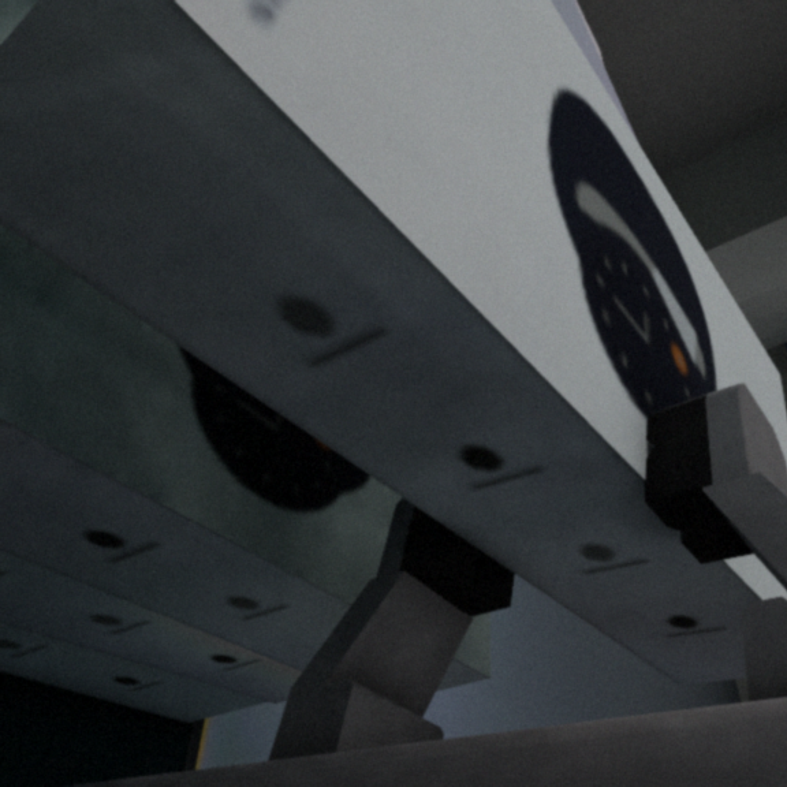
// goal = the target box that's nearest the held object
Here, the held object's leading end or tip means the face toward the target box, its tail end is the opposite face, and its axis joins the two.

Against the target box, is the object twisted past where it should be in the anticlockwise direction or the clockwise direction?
clockwise

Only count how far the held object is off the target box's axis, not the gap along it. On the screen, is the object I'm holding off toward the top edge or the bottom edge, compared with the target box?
bottom

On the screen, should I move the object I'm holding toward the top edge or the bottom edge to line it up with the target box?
top

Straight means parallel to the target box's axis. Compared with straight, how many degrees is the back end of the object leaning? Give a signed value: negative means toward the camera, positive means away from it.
-10°

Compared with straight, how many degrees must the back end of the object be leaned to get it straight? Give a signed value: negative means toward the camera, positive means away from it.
+10°

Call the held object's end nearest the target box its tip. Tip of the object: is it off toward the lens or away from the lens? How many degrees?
Away from the lens, 10°

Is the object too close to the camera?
No.
